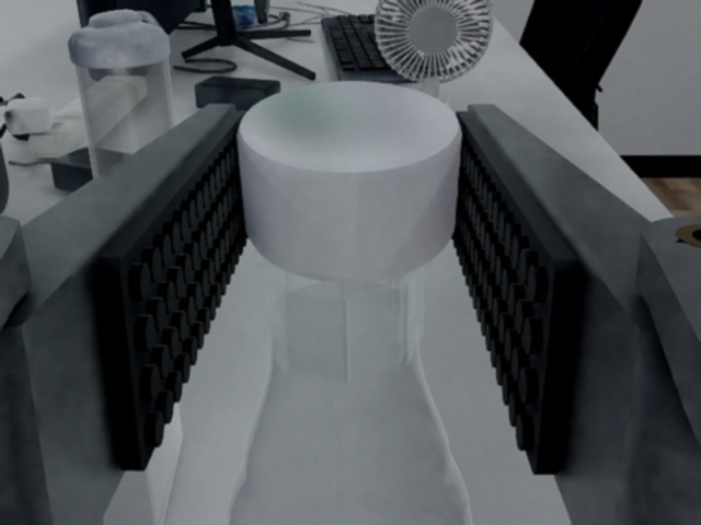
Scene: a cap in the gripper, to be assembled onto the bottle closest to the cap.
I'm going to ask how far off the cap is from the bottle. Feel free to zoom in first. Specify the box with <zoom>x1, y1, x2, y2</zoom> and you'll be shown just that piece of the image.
<zoom>150, 70, 510, 430</zoom>
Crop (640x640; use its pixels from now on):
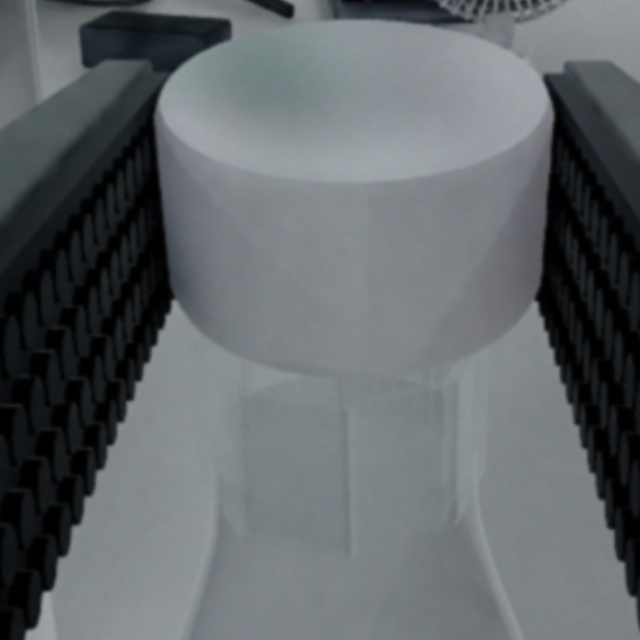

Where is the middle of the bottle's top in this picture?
(339, 336)

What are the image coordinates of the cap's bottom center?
(355, 281)

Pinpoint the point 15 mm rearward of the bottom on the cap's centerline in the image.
(354, 130)

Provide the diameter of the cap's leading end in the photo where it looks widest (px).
364 px

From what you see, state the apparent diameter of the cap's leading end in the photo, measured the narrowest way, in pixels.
191 px

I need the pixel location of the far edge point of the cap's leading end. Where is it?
(353, 195)

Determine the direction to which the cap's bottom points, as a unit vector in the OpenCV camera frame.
[0.01, 0.83, 0.56]

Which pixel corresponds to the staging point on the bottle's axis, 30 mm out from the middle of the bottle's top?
(333, 17)

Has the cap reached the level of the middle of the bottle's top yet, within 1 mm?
No

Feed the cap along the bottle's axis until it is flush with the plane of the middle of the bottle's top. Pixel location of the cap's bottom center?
(356, 344)

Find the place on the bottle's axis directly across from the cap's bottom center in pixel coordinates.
(337, 274)

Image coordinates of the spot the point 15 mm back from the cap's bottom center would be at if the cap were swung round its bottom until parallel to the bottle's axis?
(353, 121)

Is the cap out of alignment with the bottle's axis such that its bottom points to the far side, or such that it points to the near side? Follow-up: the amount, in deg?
Far side, 7.4 degrees

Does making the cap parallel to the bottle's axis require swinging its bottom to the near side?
Yes

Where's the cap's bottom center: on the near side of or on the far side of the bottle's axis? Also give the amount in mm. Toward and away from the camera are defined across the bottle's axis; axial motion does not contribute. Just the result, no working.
Near side, 1.7 mm

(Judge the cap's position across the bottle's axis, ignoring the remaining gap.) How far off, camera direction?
1.7 mm too close to the camera.
